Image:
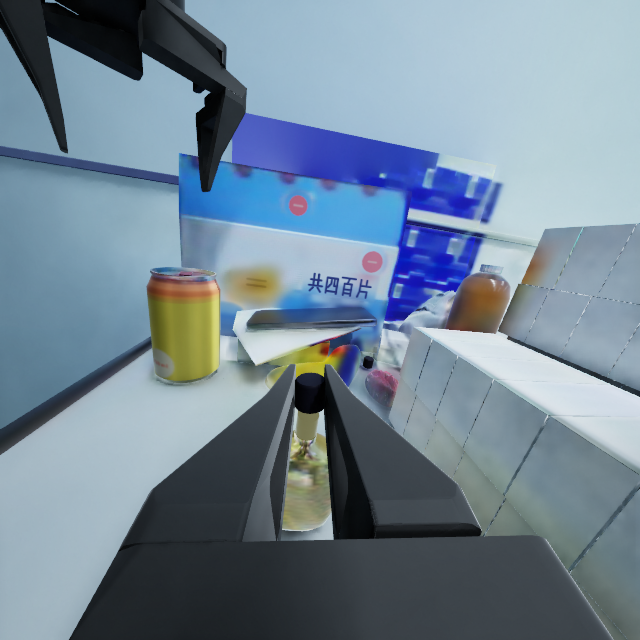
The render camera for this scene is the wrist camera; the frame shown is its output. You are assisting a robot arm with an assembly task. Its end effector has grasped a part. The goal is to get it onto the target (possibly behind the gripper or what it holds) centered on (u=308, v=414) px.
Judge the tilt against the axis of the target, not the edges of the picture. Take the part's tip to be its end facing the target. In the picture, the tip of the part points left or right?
right
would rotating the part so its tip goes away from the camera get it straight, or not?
yes
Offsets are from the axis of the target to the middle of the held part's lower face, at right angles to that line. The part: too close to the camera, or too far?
Too close
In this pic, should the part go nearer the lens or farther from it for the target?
Farther
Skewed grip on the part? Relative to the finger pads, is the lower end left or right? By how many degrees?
0 degrees
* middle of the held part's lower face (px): [310, 404]
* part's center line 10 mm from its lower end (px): [310, 386]
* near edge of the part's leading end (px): [308, 414]
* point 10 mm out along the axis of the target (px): [310, 398]
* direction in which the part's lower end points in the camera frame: [-0.03, 0.97, 0.23]
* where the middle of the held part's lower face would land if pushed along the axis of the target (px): [307, 421]
